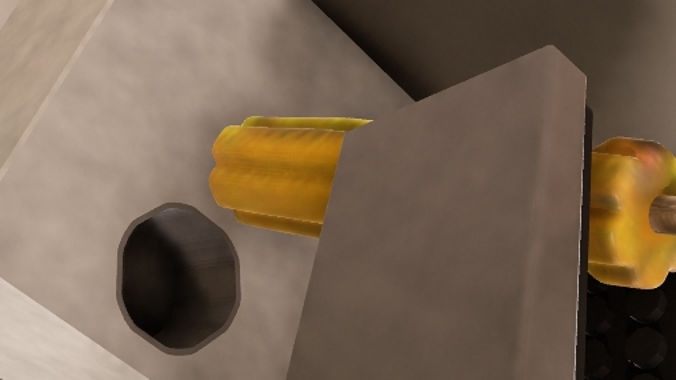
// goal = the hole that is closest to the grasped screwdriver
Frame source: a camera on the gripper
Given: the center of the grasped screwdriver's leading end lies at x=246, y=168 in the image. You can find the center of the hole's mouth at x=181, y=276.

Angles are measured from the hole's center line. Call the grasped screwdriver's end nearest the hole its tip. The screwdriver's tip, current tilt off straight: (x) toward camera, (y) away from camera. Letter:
y

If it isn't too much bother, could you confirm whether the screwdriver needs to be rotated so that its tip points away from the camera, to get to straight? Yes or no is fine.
No

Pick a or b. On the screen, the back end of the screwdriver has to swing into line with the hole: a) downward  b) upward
b

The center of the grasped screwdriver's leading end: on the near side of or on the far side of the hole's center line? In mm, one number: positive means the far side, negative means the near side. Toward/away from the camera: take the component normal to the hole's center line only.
-1.7

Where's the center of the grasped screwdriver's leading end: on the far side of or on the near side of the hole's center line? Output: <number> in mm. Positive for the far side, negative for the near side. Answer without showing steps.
-1.7
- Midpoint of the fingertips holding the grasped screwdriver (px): x=533, y=202
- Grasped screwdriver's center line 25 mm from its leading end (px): x=386, y=182
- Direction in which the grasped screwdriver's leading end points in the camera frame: [-0.61, -0.04, 0.79]
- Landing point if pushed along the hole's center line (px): x=154, y=189
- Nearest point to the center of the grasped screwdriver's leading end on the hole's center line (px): x=275, y=264
